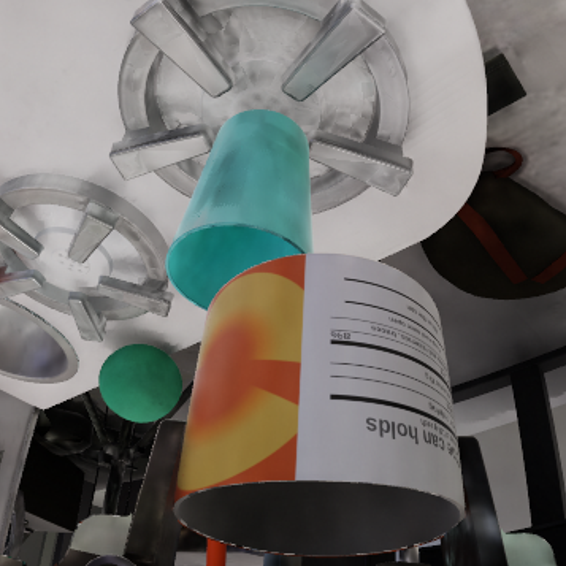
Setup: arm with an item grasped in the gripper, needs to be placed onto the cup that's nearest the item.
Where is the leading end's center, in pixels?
(322,333)

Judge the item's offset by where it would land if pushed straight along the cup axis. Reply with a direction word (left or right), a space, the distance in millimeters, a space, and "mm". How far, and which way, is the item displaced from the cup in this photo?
right 26 mm

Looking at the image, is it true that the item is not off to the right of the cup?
No

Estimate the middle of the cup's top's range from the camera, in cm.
16.6 cm

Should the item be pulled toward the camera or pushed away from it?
pushed

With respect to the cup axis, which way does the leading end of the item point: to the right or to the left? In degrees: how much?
0 deg

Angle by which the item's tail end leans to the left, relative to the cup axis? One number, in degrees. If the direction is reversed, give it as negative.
0

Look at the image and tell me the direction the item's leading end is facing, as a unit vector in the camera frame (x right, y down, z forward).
[0.05, -0.72, 0.69]

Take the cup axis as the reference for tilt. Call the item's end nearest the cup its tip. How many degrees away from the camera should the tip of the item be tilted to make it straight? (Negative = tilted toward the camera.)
-4°

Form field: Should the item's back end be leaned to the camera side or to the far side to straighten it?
The back end should be leaned 4° to the far side.

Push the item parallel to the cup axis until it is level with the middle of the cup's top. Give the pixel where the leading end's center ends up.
(324,267)

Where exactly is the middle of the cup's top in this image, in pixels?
(239,277)

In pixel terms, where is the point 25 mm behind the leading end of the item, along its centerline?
(321,413)

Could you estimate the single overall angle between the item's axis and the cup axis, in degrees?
4
